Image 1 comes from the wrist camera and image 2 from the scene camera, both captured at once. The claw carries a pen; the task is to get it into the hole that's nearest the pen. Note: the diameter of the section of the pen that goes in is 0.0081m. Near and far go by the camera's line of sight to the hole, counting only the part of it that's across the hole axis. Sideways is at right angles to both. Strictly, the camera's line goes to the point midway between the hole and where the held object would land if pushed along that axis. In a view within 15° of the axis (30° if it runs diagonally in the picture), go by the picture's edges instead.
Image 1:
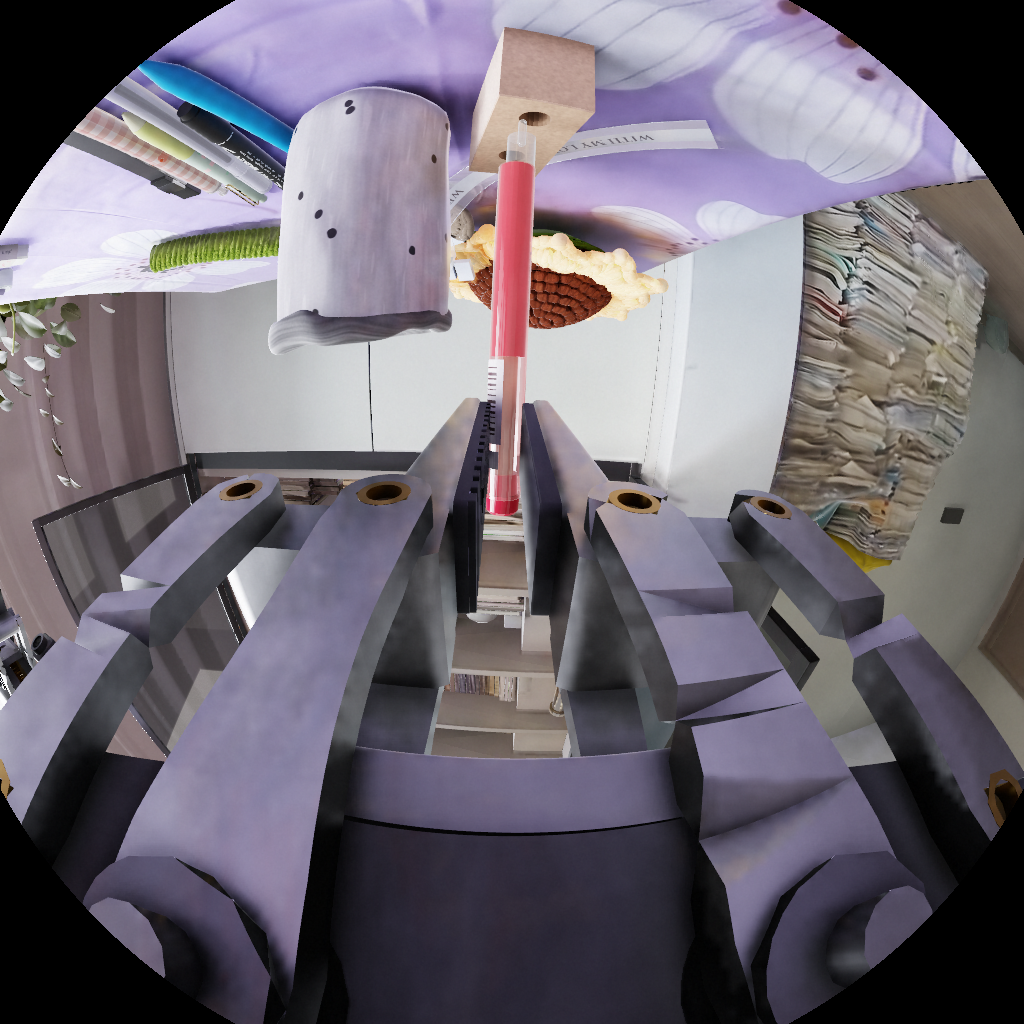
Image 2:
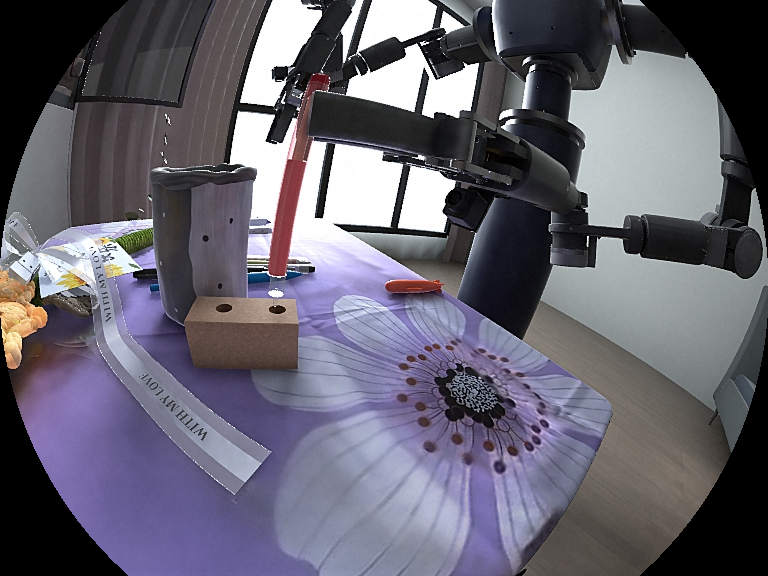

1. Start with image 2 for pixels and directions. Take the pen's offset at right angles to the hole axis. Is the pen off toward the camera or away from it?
away
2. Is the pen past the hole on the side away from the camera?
Yes
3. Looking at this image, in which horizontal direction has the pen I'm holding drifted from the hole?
To the left.
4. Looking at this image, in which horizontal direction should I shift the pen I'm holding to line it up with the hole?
To the right.
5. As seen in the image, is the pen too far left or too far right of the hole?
Too far left
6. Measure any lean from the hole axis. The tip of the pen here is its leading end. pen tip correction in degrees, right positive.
4
